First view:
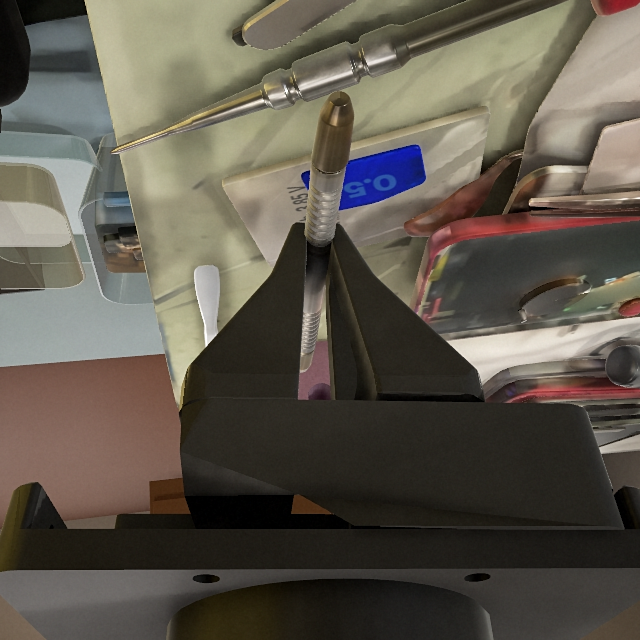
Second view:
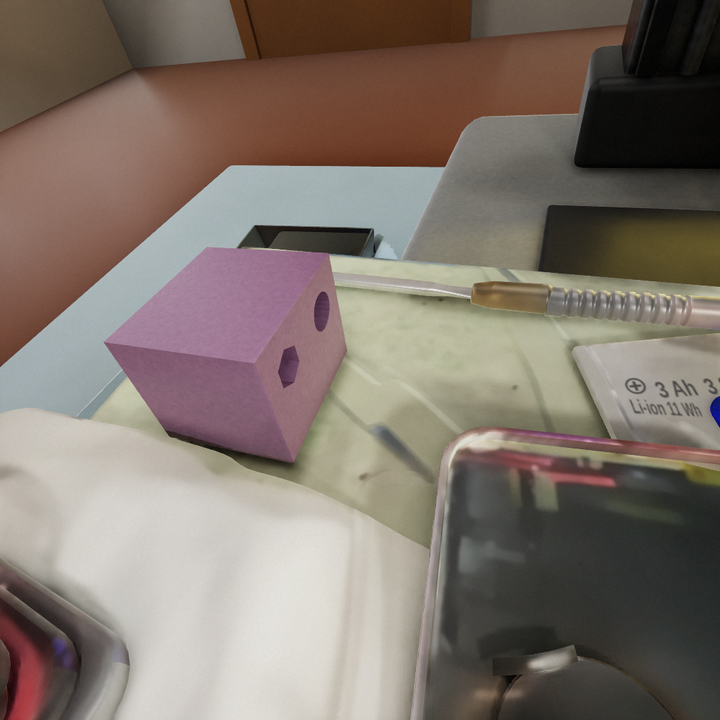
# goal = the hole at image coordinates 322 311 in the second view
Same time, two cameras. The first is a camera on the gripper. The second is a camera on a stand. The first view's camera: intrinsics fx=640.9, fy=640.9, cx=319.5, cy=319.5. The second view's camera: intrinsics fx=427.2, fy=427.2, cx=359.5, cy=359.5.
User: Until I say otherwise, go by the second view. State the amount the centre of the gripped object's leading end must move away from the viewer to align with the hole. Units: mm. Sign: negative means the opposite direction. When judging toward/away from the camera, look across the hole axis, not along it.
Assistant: -7.2
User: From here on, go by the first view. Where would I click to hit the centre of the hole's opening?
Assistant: (321,395)
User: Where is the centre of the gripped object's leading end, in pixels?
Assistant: (301,366)
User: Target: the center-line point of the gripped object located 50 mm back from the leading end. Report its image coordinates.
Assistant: (309,306)
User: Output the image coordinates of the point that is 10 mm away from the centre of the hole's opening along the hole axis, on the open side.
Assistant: (322,387)
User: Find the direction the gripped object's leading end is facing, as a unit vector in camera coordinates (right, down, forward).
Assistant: [-0.08, 0.44, 0.90]
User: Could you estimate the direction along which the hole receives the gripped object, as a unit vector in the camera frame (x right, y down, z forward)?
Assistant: [-0.07, 0.44, 0.89]
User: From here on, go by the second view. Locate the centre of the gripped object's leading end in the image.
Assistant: (471,293)
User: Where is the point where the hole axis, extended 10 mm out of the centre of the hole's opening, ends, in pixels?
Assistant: (353,314)
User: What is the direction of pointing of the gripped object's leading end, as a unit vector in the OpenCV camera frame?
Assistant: [-0.94, -0.12, 0.31]
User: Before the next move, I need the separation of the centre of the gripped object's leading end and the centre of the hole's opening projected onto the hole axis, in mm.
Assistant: 42.5 mm
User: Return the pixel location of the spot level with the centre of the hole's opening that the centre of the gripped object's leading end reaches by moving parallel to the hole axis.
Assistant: (333,283)
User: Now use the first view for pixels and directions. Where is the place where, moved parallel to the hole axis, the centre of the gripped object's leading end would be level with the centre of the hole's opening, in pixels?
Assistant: (296,402)
